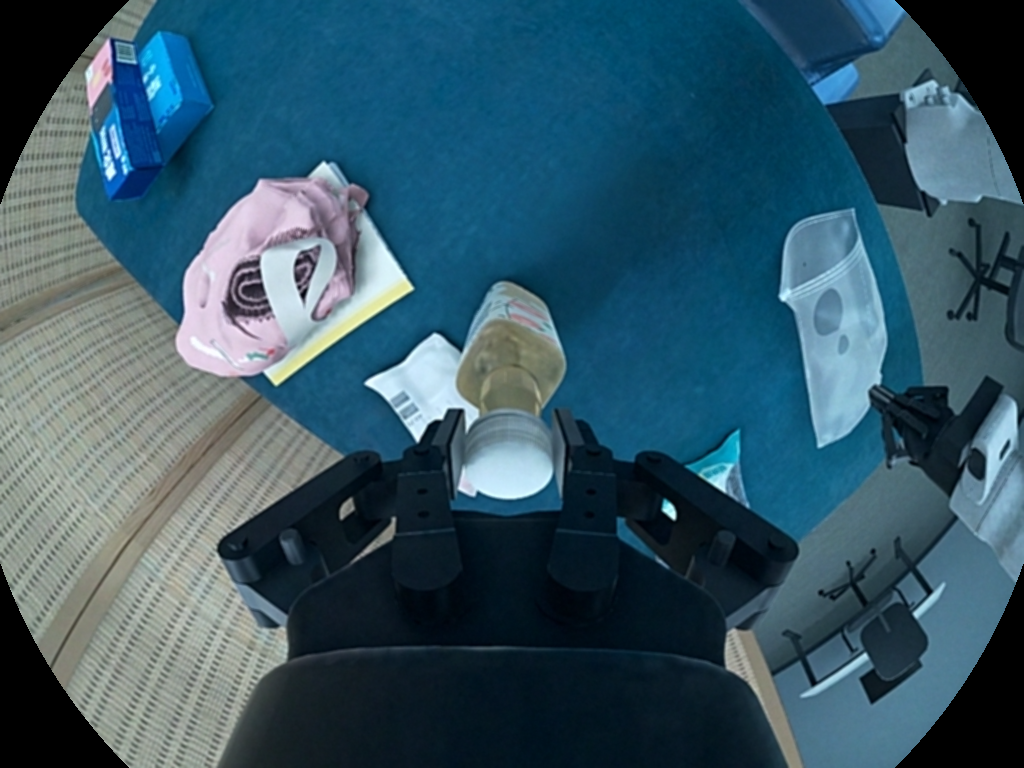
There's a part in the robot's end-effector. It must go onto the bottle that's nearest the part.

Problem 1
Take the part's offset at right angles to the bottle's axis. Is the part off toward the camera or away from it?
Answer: toward
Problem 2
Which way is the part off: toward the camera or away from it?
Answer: Toward the camera, 1 mm.
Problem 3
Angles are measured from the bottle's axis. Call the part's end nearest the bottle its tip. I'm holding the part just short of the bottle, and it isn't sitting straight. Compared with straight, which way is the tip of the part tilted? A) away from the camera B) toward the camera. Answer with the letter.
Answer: B
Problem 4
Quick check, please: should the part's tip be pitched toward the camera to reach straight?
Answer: No
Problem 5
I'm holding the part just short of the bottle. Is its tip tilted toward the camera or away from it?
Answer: Toward the camera.
